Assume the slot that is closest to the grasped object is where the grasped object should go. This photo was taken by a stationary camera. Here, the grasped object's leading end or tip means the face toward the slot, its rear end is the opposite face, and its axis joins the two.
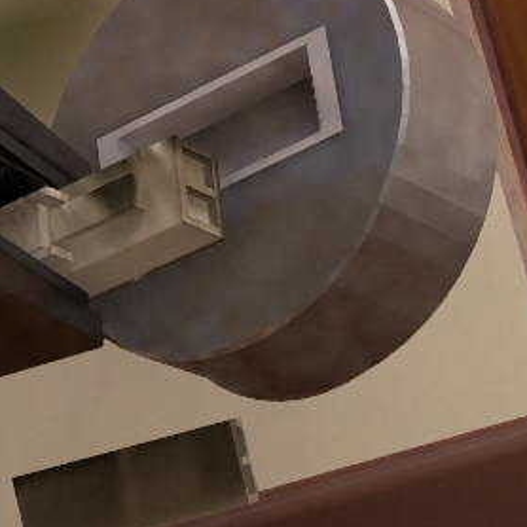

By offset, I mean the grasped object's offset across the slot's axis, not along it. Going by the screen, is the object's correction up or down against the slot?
The correction is up on the screen.
